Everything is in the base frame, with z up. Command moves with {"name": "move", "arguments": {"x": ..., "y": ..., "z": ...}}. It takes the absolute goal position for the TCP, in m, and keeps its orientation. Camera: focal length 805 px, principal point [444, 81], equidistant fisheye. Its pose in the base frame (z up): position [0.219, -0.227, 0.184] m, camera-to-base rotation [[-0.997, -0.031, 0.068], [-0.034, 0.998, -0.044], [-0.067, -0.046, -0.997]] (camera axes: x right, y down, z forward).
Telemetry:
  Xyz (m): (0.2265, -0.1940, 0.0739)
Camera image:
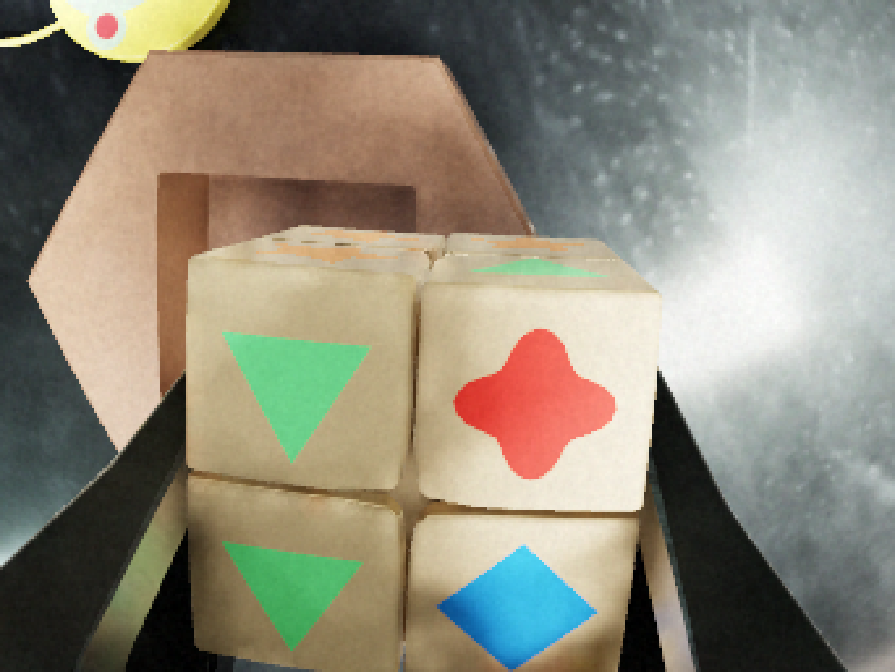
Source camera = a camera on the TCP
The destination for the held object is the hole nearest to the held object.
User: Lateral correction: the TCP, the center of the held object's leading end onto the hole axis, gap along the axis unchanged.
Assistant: {"name": "move", "arguments": {"x": 0.2598, "y": -0.1977, "z": 0.0739}}
